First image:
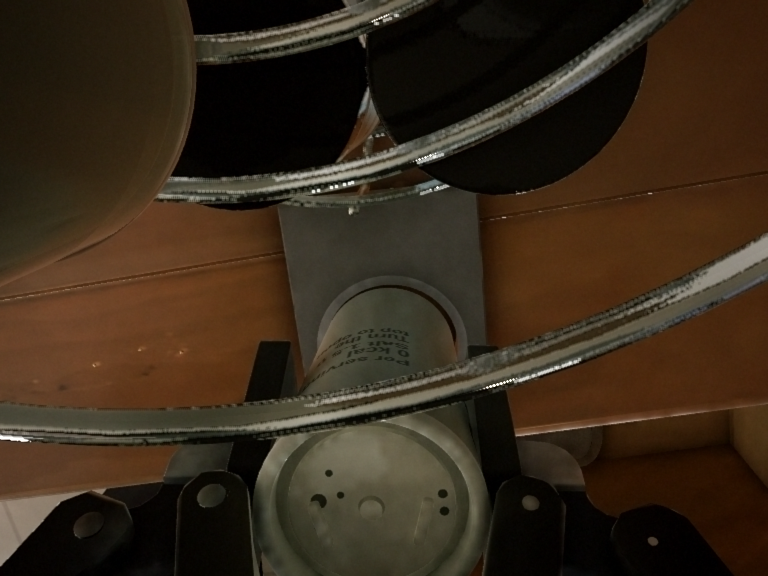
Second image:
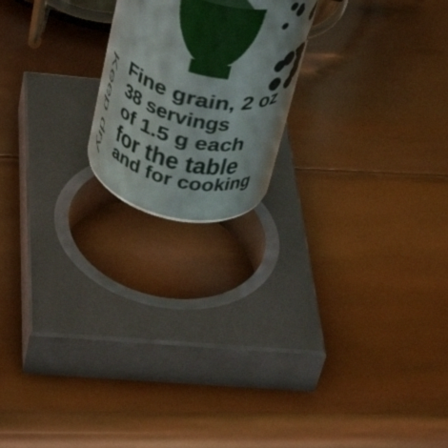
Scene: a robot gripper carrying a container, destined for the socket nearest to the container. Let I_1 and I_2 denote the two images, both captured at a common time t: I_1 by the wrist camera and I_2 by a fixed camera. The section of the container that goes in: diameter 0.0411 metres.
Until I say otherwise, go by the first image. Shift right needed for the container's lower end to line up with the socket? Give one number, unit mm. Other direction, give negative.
1

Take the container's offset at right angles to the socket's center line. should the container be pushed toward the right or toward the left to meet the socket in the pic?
toward the right

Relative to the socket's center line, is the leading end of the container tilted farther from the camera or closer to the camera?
Farther

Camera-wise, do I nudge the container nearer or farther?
farther

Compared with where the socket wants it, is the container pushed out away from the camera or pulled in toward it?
Pulled in

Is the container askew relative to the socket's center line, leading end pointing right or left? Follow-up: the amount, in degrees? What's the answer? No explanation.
0°
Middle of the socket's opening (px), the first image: (391, 347)
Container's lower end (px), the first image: (389, 349)
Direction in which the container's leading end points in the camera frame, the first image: [0.04, -0.21, 0.98]
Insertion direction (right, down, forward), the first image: [0.05, -0.30, 0.95]
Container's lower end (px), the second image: (177, 168)
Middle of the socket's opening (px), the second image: (167, 228)
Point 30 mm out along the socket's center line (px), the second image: (191, 127)
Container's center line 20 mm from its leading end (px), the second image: (195, 94)
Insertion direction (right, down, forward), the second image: [-0.21, 0.71, 0.67]
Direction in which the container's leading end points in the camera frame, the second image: [-0.23, 0.77, 0.60]
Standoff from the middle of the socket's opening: 14 mm
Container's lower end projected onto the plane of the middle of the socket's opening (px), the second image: (167, 213)
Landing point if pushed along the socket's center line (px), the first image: (391, 333)
